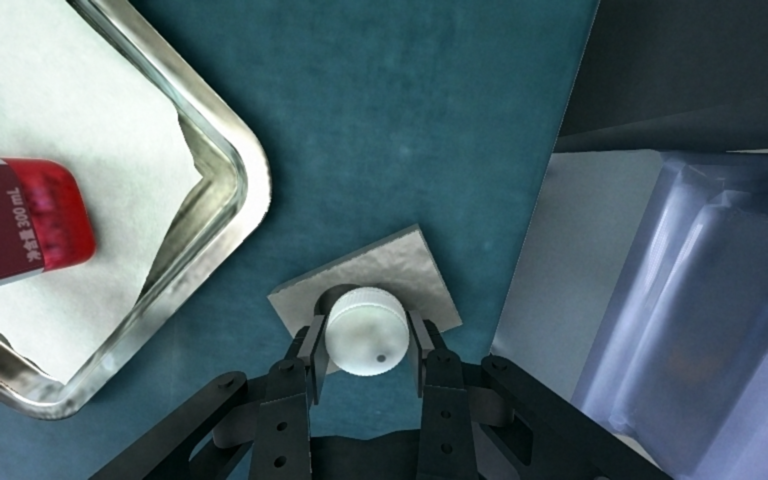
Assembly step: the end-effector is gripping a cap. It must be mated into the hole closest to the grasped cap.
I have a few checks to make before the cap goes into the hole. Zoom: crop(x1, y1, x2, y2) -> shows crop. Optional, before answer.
crop(250, 230, 470, 450)
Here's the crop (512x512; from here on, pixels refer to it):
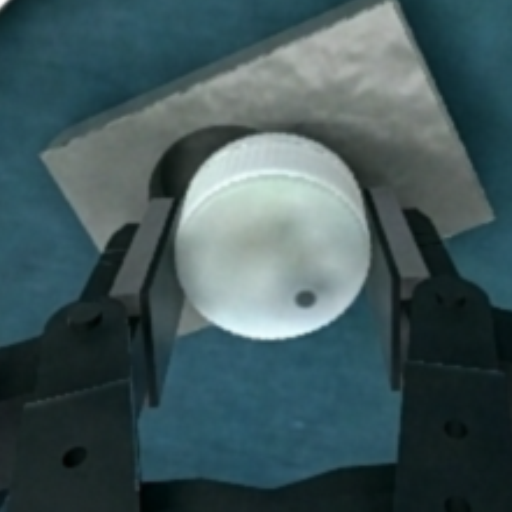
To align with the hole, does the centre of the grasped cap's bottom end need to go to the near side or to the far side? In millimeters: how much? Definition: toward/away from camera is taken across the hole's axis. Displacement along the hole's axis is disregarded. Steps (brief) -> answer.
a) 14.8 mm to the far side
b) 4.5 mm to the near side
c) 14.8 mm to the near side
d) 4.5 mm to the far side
Leading end at (274, 211), hole at (233, 204)
Gap along the axis ≈ 5.8 mm
Pushed straight in, it lands at (276, 198)
Its miss has a component of 16.4 px to the near side
Scale that way ≈ 3.65 px/mm
Offset = 16.4 / 3.65 = 4.5 mm
Answer: d
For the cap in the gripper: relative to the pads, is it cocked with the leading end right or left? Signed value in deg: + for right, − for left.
1
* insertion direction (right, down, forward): [0.05, -0.26, 0.96]
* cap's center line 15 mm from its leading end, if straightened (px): (266, 252)
